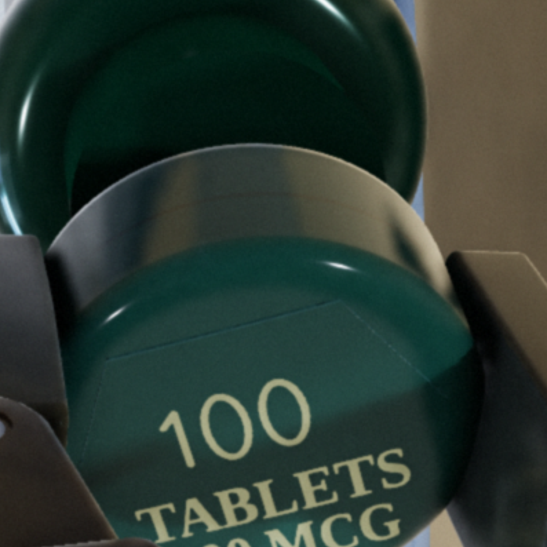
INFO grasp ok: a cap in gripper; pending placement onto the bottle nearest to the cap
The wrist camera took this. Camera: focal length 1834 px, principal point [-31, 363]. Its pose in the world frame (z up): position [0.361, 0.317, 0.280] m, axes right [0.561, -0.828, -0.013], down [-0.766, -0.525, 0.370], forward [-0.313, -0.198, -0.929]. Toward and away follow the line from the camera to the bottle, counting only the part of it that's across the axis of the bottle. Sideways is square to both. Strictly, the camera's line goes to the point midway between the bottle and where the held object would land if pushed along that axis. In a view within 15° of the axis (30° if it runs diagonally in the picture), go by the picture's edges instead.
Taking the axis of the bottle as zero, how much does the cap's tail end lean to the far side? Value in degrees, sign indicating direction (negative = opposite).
14.4
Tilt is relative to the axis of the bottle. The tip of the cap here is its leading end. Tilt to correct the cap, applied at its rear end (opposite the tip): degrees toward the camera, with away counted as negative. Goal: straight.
14.4°
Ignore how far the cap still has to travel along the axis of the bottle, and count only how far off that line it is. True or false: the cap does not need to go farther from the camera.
True
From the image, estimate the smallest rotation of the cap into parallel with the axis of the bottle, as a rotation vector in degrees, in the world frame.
[-9, 12, 0]
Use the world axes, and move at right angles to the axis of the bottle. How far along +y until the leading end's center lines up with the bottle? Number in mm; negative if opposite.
4
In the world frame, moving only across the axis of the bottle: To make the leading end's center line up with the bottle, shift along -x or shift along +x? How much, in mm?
7 mm +x
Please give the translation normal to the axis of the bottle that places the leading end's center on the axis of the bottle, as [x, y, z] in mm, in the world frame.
[6.7, 4.1, 0.0]
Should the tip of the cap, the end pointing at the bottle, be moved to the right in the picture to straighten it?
No
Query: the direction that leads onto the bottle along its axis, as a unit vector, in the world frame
[0.00, 0.00, -1.00]
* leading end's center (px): [234, 322]
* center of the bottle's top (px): [227, 206]
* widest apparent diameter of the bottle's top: 321 px
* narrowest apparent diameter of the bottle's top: 298 px
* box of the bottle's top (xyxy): [70, 49, 387, 352]
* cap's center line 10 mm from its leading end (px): [246, 388]
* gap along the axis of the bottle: 12 mm
